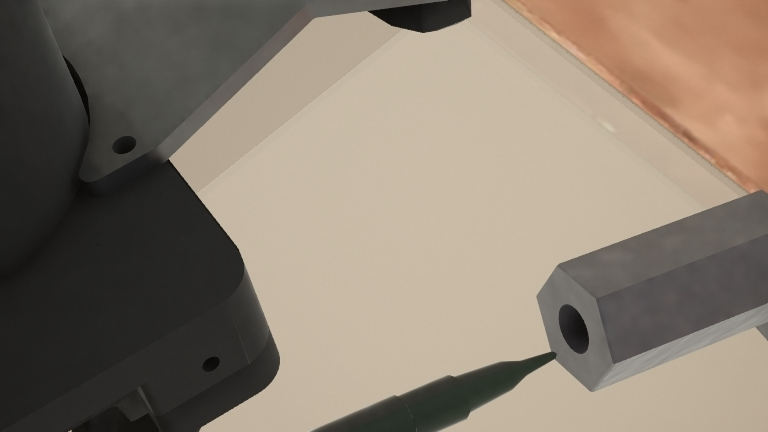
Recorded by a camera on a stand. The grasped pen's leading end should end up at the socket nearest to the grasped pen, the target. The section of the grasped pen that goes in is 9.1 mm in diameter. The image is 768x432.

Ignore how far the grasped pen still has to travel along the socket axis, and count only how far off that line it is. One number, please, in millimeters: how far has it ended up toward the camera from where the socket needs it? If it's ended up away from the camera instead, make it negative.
+3 mm
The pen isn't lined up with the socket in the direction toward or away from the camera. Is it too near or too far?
Too near
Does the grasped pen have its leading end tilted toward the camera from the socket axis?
yes
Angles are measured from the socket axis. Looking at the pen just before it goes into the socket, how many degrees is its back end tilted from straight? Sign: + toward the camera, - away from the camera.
-3.4°
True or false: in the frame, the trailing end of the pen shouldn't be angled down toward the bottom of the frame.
True
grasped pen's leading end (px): (557, 353)
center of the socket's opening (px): (573, 329)
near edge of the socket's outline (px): (585, 324)
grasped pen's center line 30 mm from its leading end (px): (423, 411)
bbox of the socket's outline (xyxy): [558, 304, 589, 354]
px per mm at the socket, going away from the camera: 2.5
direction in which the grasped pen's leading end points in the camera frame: [0.87, -0.34, 0.37]
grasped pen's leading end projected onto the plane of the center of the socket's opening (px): (585, 342)
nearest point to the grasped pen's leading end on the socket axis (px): (545, 339)
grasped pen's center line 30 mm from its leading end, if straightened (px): (425, 404)
